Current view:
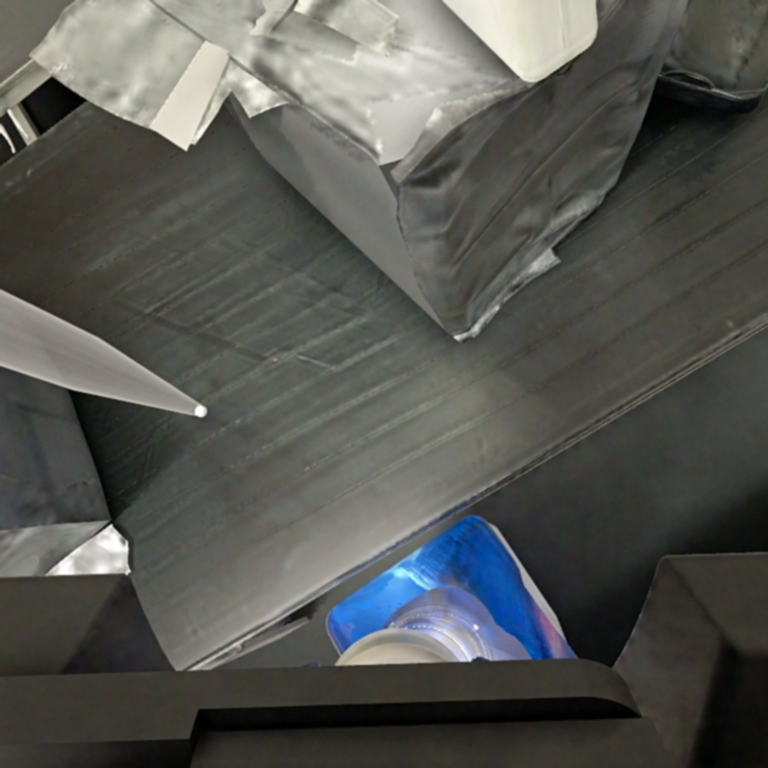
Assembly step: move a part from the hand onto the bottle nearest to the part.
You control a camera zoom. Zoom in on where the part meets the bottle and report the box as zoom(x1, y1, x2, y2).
zoom(290, 528, 530, 768)
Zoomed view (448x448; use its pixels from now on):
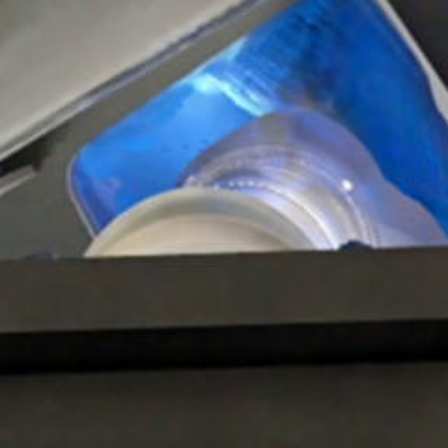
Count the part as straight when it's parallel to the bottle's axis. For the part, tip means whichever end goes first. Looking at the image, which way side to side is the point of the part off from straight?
Left
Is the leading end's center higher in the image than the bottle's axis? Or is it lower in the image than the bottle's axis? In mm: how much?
3.0 mm lower
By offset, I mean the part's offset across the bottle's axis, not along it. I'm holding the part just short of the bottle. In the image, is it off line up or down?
down
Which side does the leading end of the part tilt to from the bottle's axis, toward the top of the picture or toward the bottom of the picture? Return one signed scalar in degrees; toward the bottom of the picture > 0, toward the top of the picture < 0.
2
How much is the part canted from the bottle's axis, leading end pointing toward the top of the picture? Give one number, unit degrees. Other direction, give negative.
-2
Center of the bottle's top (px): (241, 291)
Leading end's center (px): (203, 340)
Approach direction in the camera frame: [0.22, 0.24, 0.95]
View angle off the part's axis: 13°
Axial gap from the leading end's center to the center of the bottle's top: 16.0 mm
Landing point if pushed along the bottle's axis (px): (222, 311)
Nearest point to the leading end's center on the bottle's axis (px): (224, 318)
